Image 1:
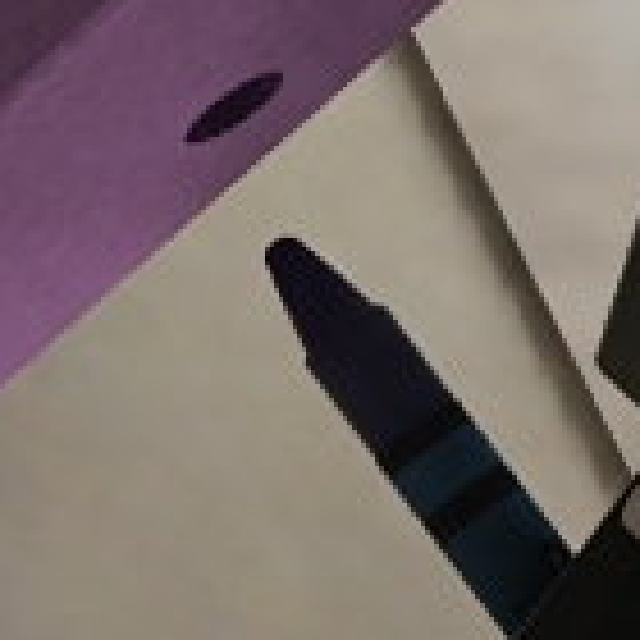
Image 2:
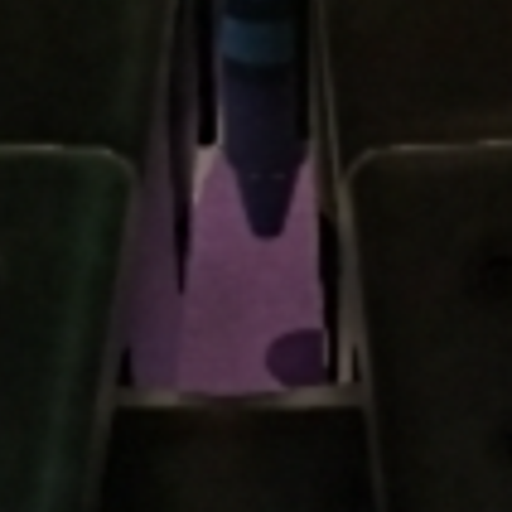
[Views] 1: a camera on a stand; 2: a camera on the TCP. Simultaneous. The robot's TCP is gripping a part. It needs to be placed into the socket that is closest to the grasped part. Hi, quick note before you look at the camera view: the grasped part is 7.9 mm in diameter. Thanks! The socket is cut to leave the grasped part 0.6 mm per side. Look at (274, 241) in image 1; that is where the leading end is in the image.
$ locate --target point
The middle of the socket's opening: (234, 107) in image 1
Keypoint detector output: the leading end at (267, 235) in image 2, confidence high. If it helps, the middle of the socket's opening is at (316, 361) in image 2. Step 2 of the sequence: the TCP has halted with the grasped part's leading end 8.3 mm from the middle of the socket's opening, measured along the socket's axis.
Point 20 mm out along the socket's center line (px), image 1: (381, 319)
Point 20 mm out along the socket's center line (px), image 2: (337, 182)
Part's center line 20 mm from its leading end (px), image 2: (264, 45)
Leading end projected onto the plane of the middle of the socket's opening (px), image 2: (260, 305)
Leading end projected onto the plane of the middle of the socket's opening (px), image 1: (215, 156)
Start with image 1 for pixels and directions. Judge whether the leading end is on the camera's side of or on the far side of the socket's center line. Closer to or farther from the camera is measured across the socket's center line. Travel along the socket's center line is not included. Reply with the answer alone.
Far side
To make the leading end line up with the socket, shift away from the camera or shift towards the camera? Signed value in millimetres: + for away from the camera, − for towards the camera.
-8.4
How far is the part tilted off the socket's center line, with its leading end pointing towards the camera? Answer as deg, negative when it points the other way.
4.7
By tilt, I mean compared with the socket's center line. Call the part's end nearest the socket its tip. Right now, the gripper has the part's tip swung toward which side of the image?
Left
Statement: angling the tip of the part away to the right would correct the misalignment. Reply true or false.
true
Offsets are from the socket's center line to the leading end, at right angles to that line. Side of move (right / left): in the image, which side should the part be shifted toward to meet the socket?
Right
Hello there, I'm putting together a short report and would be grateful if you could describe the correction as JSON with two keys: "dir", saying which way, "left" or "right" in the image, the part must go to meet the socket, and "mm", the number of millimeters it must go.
{"dir": "right", "mm": 3.3}
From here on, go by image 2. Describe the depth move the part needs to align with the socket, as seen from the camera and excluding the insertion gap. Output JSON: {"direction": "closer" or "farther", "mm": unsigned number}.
{"direction": "closer", "mm": 7.1}
